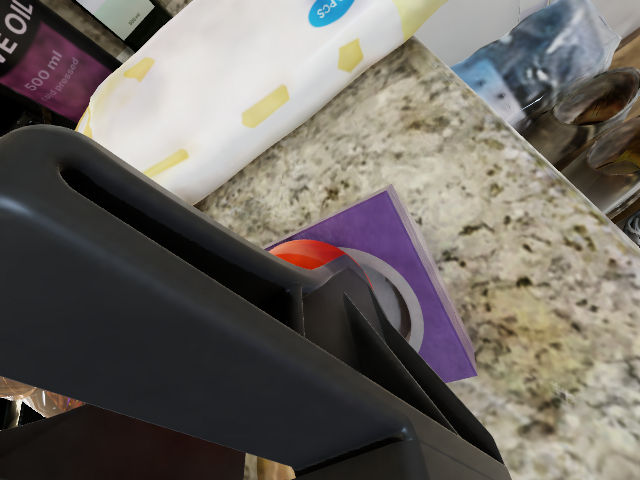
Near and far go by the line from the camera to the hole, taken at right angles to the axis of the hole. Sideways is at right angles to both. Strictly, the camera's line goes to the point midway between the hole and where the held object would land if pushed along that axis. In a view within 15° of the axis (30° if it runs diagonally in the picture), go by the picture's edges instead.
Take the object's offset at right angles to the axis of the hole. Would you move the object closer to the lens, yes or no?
No

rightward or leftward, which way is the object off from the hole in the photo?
leftward

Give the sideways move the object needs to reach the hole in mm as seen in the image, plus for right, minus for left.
+16.1 mm

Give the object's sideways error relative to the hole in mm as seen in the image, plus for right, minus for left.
-16.1 mm

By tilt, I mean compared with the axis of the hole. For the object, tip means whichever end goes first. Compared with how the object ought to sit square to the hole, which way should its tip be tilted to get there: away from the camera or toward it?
Toward it
